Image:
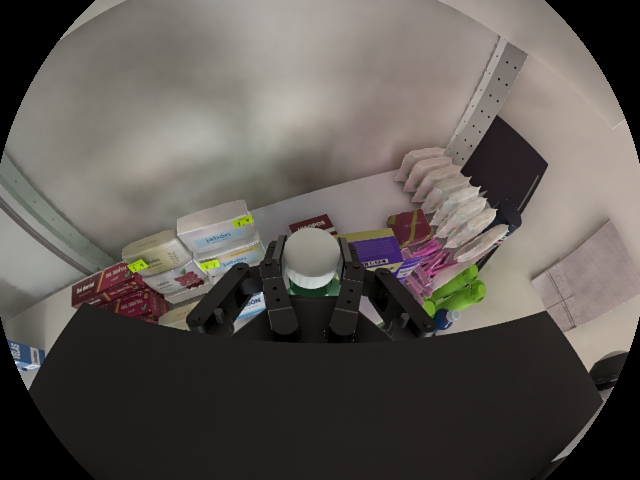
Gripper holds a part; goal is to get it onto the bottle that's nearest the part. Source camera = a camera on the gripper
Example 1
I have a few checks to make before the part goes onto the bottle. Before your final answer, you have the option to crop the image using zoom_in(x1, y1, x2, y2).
zoom_in(250, 230, 360, 340)
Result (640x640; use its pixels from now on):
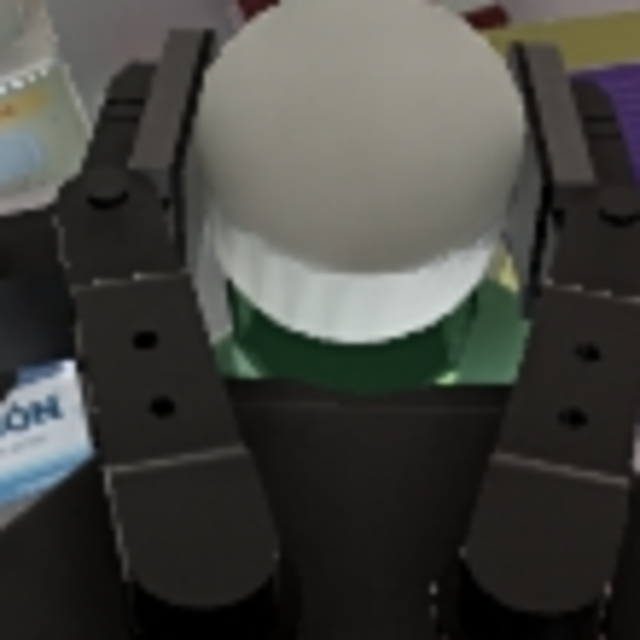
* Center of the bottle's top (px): (352, 296)
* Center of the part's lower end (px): (353, 207)
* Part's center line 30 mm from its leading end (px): (363, 133)
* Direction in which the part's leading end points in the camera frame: [-0.08, 0.42, 0.90]
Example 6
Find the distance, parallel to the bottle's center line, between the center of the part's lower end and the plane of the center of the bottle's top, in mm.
Can't tell exactly at this size: about 0 to 18 mm. A closer look would help.
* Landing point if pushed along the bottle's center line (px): (352, 217)
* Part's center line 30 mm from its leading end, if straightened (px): (363, 118)
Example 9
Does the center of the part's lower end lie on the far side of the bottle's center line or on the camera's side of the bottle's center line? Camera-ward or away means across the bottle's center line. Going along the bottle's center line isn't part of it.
Far side
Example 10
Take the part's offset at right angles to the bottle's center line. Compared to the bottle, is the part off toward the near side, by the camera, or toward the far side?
Toward the far side, 13 mm.
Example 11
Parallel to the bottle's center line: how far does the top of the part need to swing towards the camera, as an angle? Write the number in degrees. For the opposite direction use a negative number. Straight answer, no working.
-4
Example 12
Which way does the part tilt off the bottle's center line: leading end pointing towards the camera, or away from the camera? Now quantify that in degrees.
Away, 4°
